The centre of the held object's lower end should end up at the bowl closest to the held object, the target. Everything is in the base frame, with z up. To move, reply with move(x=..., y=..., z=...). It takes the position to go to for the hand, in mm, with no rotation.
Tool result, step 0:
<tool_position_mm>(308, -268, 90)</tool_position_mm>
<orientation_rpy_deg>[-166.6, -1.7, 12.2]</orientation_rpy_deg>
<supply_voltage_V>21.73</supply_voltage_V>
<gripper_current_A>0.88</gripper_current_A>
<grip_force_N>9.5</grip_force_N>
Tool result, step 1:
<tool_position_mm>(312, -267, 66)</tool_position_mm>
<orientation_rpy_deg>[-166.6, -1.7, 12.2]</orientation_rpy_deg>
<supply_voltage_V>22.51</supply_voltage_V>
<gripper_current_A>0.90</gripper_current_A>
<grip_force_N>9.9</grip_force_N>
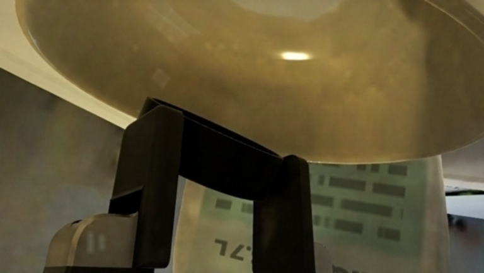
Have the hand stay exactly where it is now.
move(x=312, y=-267, z=66)
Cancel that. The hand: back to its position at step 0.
move(x=308, y=-268, z=90)
